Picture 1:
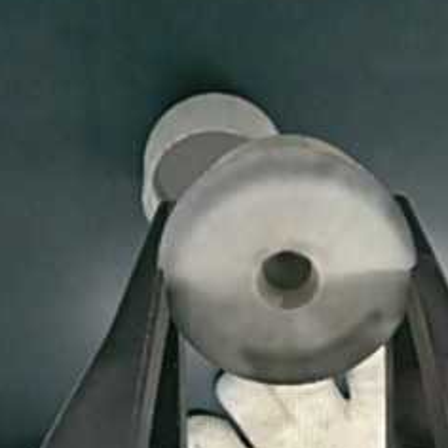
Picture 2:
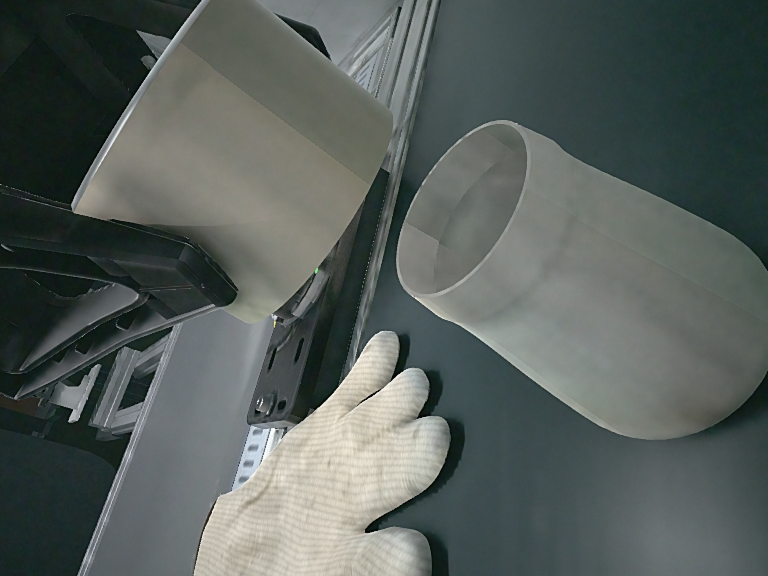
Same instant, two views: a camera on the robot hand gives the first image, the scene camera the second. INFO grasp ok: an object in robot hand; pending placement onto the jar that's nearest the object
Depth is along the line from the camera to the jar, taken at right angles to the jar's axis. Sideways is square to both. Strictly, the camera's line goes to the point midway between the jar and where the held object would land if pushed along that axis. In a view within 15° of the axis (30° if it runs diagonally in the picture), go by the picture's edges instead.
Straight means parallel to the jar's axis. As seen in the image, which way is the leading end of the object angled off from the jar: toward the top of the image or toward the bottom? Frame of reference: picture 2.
bottom
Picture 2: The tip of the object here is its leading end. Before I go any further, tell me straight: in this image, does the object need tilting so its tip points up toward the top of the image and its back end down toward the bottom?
Yes
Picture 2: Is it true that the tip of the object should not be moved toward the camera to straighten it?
Yes
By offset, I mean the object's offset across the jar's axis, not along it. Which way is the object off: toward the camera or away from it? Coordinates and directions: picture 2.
Toward the camera, 9.1 mm.
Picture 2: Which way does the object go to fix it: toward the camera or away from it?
Away from the camera, 9.1 mm.
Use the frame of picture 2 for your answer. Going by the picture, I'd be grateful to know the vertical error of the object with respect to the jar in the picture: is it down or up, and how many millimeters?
Down, 16.0 mm
